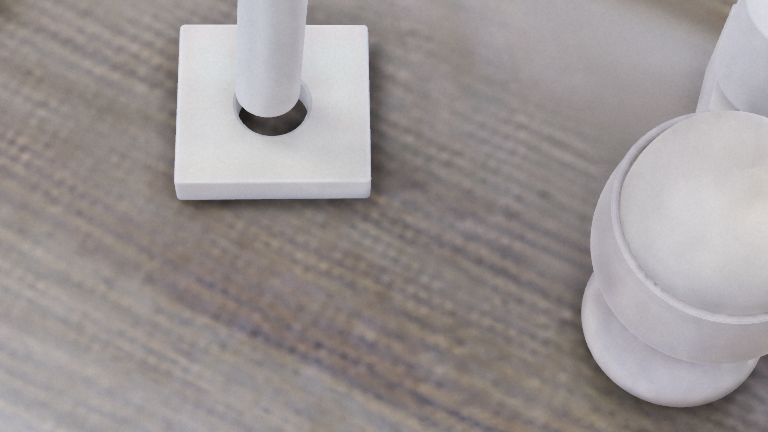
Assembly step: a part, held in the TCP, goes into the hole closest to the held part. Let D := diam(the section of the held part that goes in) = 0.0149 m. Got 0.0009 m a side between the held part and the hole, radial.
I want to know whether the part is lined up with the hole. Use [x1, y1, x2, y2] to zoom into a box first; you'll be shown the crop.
[170, 30, 380, 240]
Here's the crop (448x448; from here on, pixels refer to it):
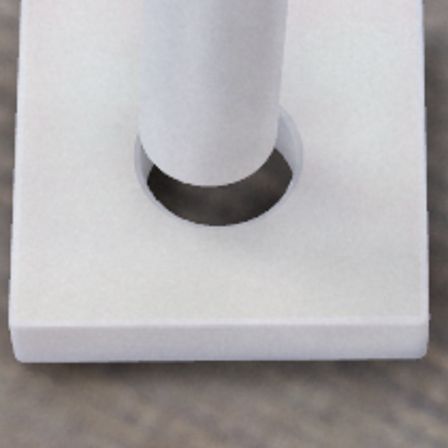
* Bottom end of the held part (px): (208, 130)
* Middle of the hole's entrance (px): (218, 155)
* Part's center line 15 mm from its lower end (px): (210, 48)
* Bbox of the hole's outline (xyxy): [140, 88, 296, 224]
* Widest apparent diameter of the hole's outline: 156 px
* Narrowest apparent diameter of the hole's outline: 135 px
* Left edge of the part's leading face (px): (139, 131)
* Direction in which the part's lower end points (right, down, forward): [-0.08, 0.50, 0.86]
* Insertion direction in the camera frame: [-0.04, 0.43, 0.90]
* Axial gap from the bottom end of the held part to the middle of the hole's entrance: 9.1 mm
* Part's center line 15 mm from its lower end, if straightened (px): (204, 58)
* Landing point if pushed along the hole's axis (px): (210, 171)

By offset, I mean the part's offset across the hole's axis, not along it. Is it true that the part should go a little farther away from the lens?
Yes

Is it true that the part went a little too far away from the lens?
No

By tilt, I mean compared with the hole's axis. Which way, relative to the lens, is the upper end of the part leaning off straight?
Away from the lens

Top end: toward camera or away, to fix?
toward

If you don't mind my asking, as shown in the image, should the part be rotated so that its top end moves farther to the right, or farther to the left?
Its top end should move 2.8° farther to the left.
